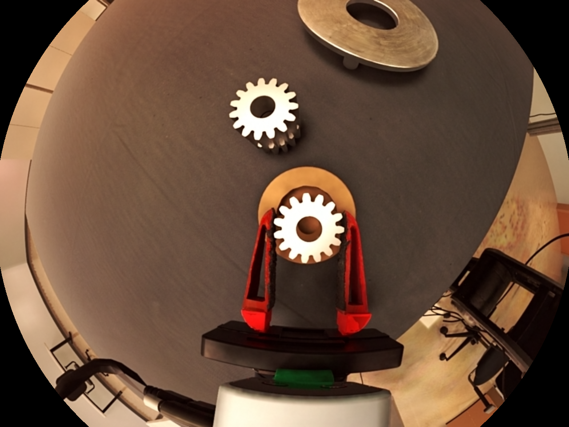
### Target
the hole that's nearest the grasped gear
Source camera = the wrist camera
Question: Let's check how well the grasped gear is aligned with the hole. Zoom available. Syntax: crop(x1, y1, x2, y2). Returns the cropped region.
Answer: crop(240, 150, 390, 300)
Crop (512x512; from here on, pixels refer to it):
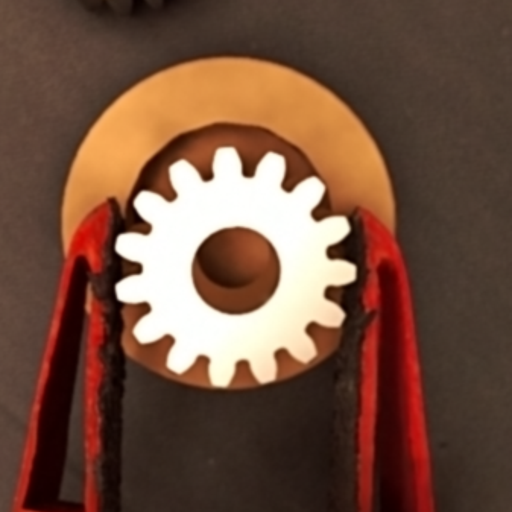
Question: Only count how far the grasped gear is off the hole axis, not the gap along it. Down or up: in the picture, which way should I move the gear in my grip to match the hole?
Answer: up
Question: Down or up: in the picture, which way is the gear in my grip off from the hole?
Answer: down
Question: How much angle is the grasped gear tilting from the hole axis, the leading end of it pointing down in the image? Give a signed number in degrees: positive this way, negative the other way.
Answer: 2
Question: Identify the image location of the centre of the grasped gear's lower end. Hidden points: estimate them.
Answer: (232, 252)
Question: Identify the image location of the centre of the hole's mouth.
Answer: (229, 228)
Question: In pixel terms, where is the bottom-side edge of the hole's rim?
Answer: (227, 331)
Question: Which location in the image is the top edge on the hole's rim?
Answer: (230, 121)
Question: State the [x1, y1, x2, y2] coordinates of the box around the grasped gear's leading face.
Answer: [132, 150, 332, 349]
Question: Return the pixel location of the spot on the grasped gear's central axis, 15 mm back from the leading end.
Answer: (234, 262)
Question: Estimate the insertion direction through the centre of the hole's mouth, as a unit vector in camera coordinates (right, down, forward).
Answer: [0.10, -0.11, 0.99]
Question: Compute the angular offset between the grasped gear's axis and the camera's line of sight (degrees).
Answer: 7
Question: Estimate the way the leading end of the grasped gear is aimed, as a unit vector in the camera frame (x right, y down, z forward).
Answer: [0.10, -0.08, 0.99]
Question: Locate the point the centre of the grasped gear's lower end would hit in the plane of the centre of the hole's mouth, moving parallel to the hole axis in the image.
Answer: (232, 250)
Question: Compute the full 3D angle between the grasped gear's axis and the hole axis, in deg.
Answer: 2
